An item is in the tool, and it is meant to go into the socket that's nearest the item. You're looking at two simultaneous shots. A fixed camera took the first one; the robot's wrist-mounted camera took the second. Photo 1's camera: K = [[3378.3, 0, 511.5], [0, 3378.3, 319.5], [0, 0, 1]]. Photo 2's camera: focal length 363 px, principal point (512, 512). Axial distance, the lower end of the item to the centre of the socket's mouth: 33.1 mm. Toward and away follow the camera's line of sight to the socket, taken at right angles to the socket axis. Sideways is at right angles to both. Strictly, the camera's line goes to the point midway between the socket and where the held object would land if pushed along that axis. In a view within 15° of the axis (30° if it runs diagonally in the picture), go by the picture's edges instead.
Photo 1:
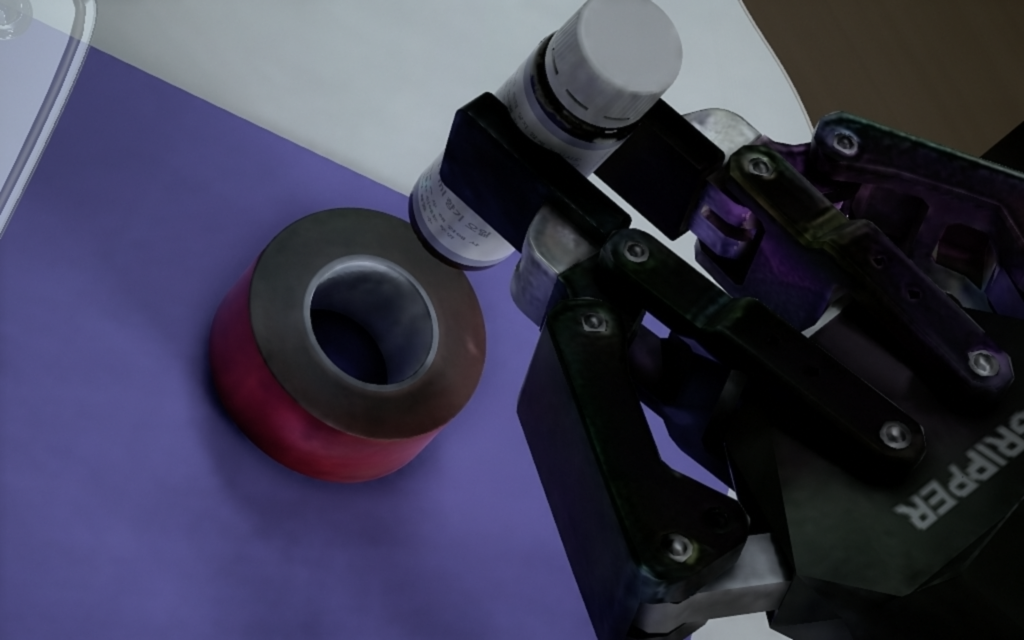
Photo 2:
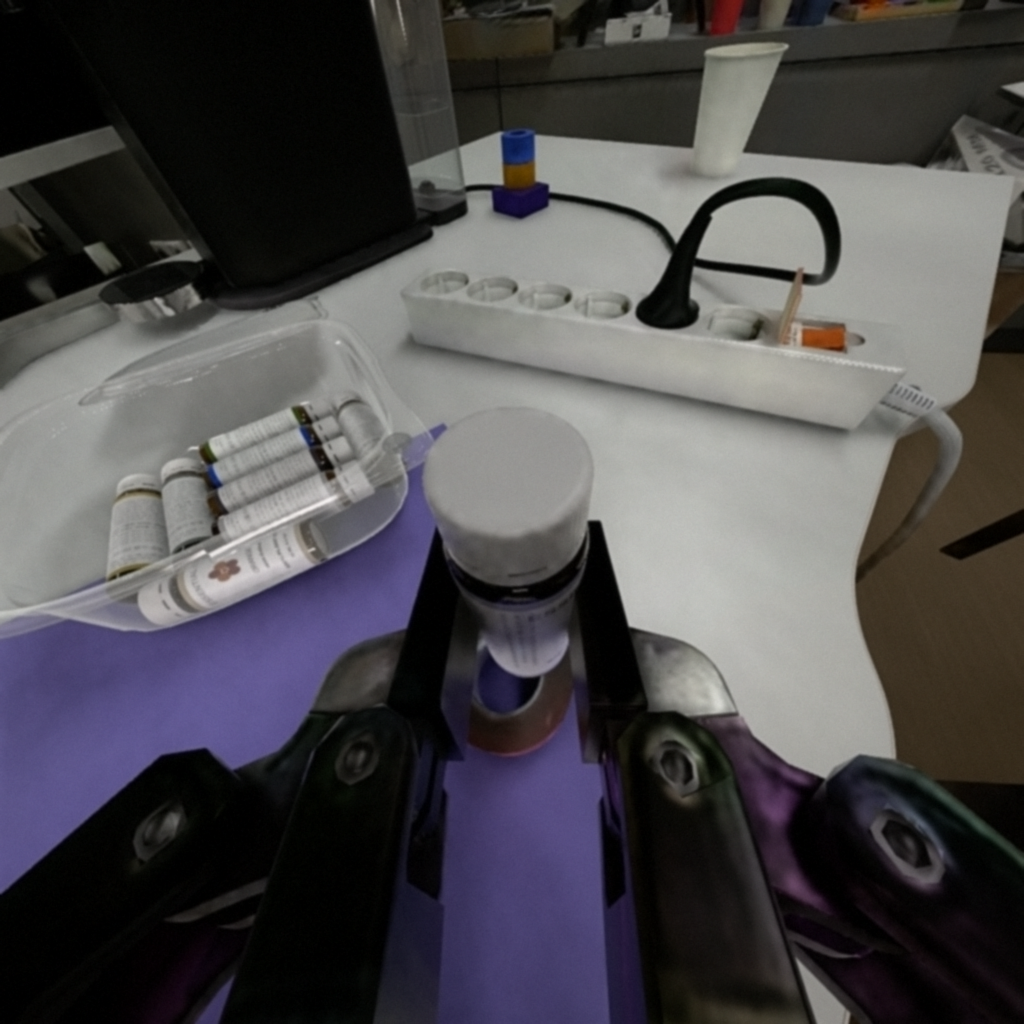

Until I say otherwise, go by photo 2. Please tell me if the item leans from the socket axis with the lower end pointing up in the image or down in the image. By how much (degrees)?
0°
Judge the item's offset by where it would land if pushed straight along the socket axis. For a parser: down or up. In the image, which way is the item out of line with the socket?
up
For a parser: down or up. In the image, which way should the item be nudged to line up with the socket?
down
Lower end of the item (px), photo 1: (460, 219)
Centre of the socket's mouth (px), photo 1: (372, 322)
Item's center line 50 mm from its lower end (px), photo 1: (567, 107)
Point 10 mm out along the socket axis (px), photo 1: (391, 302)
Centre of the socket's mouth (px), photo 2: (504, 671)
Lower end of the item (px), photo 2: (527, 636)
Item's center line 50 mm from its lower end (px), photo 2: (518, 560)
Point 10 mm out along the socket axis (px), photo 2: (502, 665)
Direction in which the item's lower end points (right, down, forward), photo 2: [0.07, 0.56, 0.82]
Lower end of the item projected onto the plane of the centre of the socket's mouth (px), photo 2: (530, 661)
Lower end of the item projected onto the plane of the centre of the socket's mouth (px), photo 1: (396, 287)
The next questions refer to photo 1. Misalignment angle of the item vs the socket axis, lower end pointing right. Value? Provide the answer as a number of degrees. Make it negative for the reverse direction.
0
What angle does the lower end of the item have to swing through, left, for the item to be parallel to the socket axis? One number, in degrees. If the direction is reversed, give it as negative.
0
